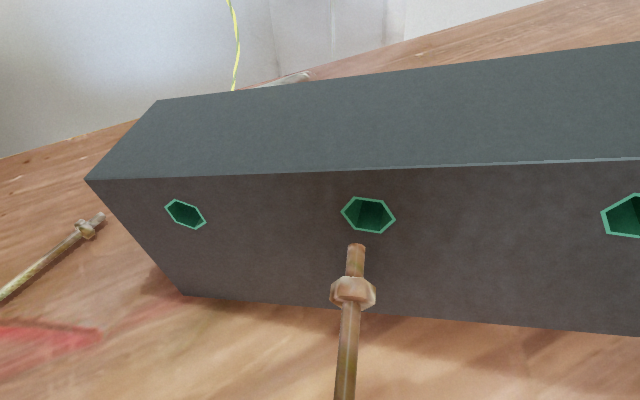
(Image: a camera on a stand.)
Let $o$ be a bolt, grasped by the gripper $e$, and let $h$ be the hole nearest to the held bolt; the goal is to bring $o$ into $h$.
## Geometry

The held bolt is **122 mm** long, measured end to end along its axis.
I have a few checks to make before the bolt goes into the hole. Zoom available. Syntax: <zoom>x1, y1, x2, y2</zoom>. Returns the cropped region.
<zoom>230, 100, 520, 390</zoom>
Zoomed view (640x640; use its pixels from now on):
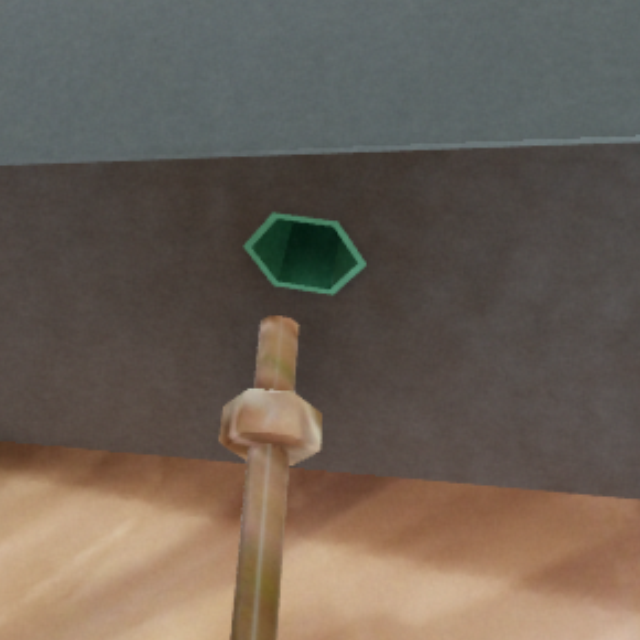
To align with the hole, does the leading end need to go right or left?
Right
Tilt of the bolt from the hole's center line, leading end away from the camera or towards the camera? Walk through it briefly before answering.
If it were straight, the bolt would be seen about 53° from end-on
It's seen about 62° from end-on
Its tail end leans 62 - 53 = 9° away from the camera, so its leading end points towards the camera
Answer: Towards
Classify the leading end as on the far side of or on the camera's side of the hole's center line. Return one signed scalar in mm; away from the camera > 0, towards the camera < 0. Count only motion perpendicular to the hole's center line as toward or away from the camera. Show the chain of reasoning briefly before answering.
Leading end at [279, 325], hole at [304, 255]
Gap along the axis ≈ 15.5 mm
Pushed straight in, it lands at [302, 229]
Its miss has a component of 24.9 px towards the camera
Scale that way ≈ 5.23 px/mm
Offset = 24.9 / 5.23 = 4.8 mm
Answer: -4.8
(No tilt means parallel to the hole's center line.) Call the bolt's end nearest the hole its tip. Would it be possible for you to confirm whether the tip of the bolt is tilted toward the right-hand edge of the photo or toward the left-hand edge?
It is tilted toward the left-hand edge.
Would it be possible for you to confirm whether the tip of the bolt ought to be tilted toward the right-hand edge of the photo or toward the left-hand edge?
It ought to be tilted toward the right-hand edge.
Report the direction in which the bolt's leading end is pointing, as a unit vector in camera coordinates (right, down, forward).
[0.12, -0.83, 0.55]
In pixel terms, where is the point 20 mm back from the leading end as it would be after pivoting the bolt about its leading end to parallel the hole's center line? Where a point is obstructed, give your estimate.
[241, 481]
